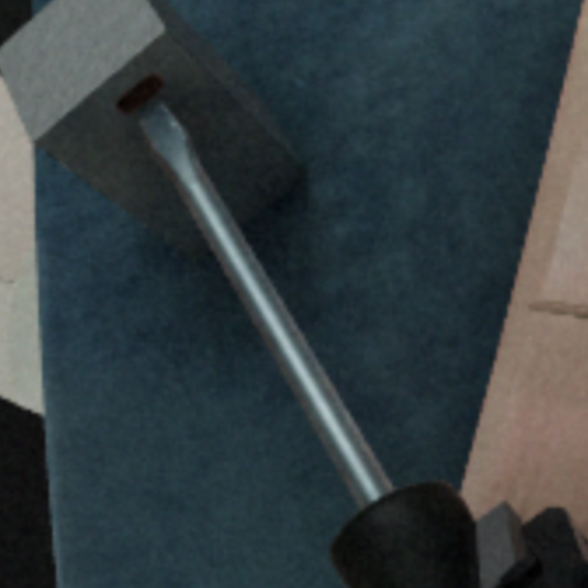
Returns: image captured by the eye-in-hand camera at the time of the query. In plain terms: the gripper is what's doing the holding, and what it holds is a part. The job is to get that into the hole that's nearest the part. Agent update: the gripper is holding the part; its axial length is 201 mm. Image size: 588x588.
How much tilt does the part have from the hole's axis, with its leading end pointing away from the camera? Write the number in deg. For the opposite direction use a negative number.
1

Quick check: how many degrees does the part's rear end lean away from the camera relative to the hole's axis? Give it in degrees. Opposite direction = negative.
-1
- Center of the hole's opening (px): [140, 94]
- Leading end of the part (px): [149, 109]
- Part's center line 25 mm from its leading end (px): [196, 187]
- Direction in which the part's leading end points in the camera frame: [-0.45, -0.76, 0.47]
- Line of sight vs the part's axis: 43 degrees
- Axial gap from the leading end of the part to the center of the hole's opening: 2.8 mm
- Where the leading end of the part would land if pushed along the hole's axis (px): [145, 101]
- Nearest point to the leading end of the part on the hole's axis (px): [144, 102]
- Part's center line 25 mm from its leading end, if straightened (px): [195, 189]
